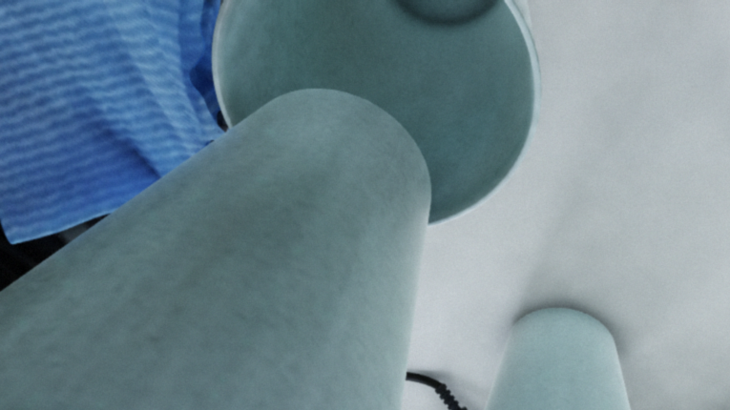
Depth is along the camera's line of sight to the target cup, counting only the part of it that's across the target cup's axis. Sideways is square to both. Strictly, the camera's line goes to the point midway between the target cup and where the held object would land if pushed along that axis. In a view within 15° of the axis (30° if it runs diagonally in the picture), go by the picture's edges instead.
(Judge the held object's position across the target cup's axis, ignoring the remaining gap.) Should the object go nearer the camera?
Yes
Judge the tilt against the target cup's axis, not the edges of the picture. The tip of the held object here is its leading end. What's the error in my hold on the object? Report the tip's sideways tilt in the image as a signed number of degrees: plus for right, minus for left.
2°
